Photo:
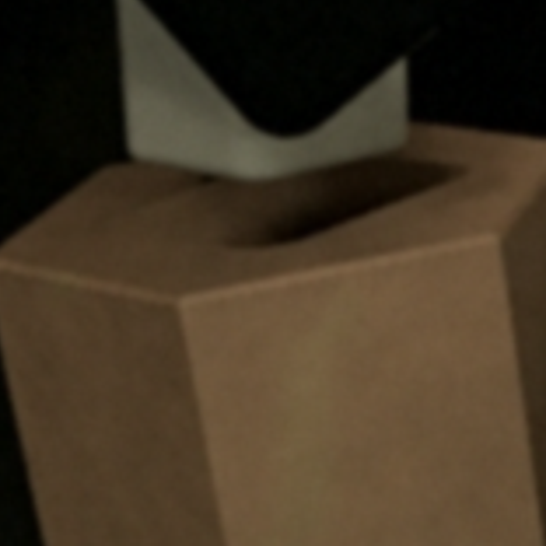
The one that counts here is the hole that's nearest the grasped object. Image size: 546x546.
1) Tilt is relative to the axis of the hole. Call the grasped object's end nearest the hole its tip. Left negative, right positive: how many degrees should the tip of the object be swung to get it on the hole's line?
7°

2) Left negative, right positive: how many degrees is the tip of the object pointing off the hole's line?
-7°

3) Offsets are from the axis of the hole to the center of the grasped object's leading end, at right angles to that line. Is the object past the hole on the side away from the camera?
Yes
